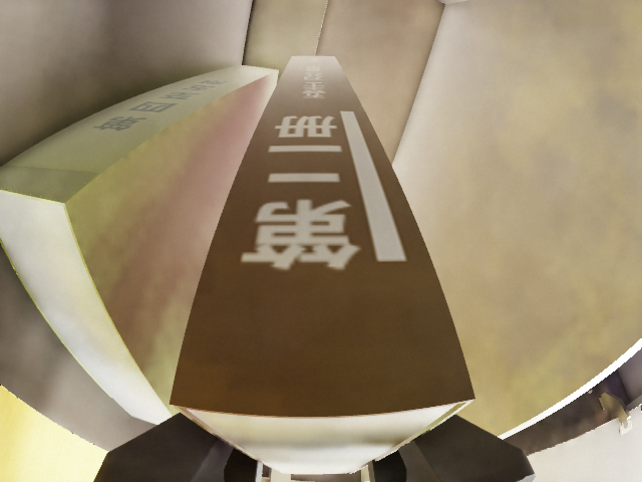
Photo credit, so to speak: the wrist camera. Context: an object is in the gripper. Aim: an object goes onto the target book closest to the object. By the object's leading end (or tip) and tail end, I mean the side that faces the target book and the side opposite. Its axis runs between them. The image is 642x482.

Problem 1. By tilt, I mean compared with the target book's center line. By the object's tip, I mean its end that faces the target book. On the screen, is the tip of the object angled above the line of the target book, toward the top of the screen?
No

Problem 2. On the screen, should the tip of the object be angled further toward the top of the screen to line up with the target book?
Yes

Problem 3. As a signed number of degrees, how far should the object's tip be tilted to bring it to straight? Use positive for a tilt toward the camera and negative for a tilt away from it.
+4°

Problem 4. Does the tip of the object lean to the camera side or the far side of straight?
It leans to the far side, by 4°.

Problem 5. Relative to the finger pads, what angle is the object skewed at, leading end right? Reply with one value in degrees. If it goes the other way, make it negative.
-89

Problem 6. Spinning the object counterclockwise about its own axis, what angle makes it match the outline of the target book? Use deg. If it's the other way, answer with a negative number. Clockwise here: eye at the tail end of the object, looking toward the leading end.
-6

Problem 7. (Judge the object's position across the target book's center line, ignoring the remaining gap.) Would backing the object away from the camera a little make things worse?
No

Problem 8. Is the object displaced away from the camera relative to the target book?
No
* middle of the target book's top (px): [232, 206]
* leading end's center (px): [281, 220]
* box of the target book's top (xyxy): [65, 68, 279, 441]
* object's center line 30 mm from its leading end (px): [331, 219]
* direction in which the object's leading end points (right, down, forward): [-1.00, 0.01, -0.03]
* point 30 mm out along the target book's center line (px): [273, 214]
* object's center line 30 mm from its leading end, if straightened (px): [329, 229]
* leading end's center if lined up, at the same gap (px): [283, 216]
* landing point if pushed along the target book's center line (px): [223, 209]
